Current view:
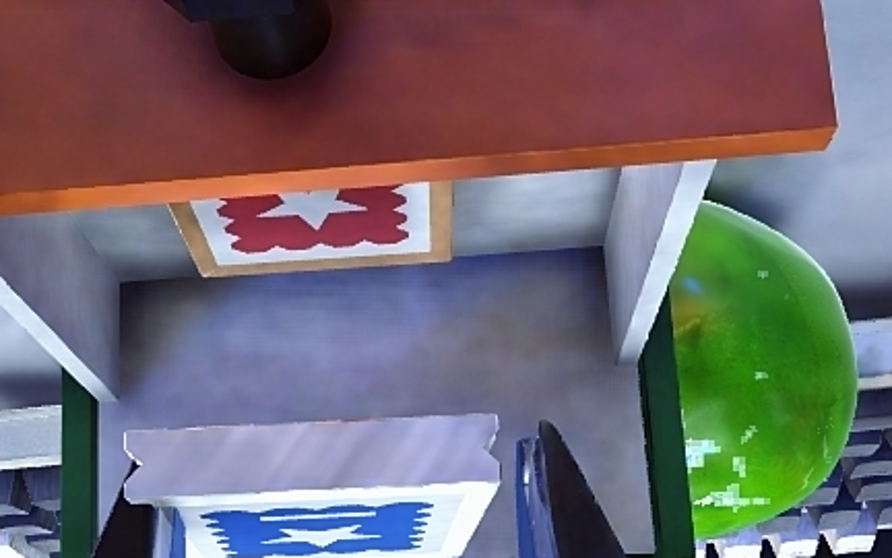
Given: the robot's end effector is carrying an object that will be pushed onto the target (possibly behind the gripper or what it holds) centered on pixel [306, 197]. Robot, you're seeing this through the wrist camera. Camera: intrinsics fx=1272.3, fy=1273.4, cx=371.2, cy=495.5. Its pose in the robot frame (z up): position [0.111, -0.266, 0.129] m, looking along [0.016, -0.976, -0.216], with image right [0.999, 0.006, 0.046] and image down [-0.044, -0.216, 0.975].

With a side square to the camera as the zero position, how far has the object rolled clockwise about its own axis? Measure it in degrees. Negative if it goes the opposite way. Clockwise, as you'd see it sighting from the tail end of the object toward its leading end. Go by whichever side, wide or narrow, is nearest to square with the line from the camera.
-1.0

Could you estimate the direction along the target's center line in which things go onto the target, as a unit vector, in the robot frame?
[0.00, 0.00, -1.00]

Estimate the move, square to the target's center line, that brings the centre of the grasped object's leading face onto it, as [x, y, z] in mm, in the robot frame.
[-0.2, -4.8, 0.0]

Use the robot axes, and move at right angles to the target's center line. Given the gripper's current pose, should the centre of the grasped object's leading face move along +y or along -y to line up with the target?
-y

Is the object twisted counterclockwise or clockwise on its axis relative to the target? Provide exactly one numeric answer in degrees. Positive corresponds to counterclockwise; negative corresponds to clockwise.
-3.3

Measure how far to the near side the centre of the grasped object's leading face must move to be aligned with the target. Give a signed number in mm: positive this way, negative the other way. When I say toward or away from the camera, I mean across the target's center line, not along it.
-4.8

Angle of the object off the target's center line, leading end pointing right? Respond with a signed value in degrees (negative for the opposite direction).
-0.4

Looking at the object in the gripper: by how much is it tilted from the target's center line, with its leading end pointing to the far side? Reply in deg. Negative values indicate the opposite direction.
-1.2

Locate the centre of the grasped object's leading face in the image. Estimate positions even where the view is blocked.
[317, 473]

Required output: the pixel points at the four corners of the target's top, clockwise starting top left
[117, 108], [455, 86], [448, 263], [197, 278]

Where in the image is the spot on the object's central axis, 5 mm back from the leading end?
[320, 523]

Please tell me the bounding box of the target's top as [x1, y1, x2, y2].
[117, 86, 455, 278]

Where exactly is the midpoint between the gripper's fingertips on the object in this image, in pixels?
[315, 461]

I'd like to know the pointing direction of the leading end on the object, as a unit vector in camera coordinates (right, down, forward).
[-0.05, -0.98, 0.20]

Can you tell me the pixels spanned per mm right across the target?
9.2

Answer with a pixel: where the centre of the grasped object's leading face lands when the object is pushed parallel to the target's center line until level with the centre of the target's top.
[306, 176]

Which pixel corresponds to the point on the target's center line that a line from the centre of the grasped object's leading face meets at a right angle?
[317, 484]

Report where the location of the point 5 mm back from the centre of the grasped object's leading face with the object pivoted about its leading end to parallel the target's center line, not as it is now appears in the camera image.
[319, 523]
